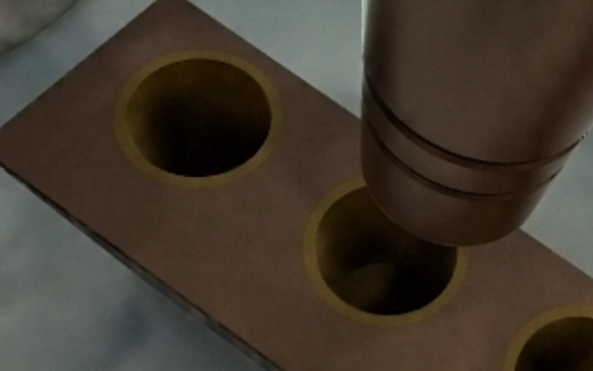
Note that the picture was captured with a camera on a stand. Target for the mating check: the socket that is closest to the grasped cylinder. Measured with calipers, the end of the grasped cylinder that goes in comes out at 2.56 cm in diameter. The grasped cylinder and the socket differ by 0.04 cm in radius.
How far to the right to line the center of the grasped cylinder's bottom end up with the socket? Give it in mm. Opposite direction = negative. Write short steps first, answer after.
Leading end at [452, 166], socket at [387, 247]
Gap along the axis ≈ 21.7 mm
Pushed straight in, it lands at [432, 241]
Its miss has a component of 43.2 px to the right
Scale that way ≈ 5.39 px/mm
Offset = 43.2 / 5.39 = 8.0 mm
Answer: -8.0
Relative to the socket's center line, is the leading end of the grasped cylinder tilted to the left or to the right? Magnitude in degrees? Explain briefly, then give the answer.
Leading end at [452, 166]
10 mm back along its center line: [470, 111]
If it were straight, that would be at [467, 112]
The difference has a component of 2.6 px to the right
At about 8.46 px/mm, that's 2.6 / 8.46 = 0.3 mm
Its back end leans asin(0.3 / 10) = 2° that way, so its leading end points to the left
Answer: left, 2°
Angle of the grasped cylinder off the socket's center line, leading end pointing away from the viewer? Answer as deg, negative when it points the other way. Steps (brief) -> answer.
If it were straight, the grasped cylinder would be seen about 38° from end-on
It's seen about 39° from end-on
Its back end leans 39 - 38 = 1° away from the viewer, so its leading end points toward the viewer
Answer: -1
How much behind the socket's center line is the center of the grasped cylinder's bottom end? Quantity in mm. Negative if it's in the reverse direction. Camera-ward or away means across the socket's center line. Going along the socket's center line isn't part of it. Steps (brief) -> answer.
Leading end at [452, 166], socket at [387, 247]
Gap along the axis ≈ 21.7 mm
Pushed straight in, it lands at [432, 241]
Its miss has a component of 14.5 px away from the viewer
Scale that way ≈ 4.9 px/mm
Offset = 14.5 / 4.9 = 3.0 mm
Answer: 3.0
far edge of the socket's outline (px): [398, 185]
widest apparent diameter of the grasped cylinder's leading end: 184 px
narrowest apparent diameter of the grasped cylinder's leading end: 155 px
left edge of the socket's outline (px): [315, 233]
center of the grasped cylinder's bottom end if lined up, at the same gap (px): [392, 173]
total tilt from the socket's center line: 2°
